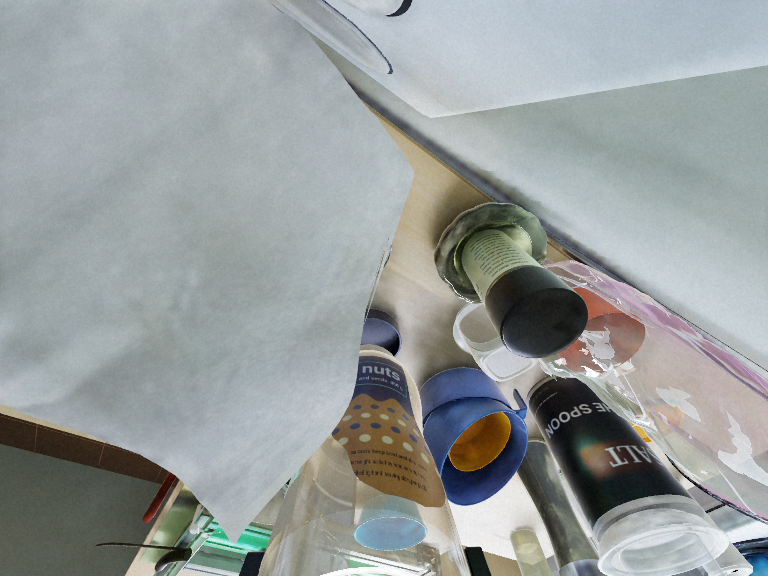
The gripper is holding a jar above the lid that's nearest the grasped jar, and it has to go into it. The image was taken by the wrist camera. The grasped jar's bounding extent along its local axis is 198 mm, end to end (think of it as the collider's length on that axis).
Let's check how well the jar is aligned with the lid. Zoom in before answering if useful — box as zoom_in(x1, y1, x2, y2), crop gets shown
zoom_in(210, 196, 590, 576)
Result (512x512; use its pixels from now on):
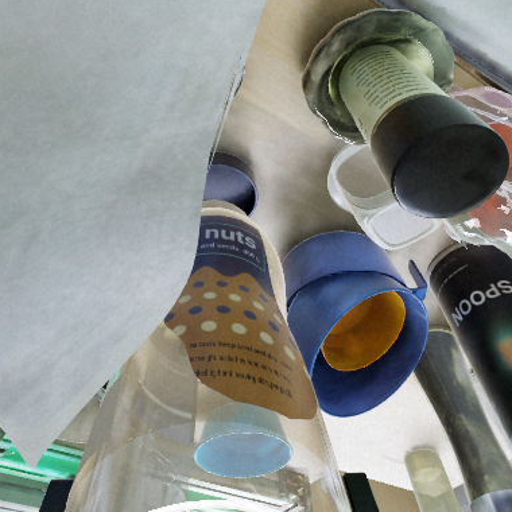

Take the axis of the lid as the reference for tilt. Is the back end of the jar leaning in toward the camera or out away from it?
toward

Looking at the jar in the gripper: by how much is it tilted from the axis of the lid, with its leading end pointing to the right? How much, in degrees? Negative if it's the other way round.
0

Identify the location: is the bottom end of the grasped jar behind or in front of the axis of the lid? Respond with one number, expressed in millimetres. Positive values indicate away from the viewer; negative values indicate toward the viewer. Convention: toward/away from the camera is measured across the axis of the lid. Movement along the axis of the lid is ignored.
15.7

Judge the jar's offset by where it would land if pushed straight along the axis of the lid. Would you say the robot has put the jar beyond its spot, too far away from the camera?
Yes
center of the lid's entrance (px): (215, 198)
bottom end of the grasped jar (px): (213, 239)
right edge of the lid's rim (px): (256, 199)
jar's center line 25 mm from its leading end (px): (213, 256)
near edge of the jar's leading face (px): (214, 199)
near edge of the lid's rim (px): (216, 165)
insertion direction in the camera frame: [-0.02, -0.49, 0.87]
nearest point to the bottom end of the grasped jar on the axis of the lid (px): (214, 223)
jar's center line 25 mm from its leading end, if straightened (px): (212, 267)
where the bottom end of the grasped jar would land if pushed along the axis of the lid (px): (214, 214)
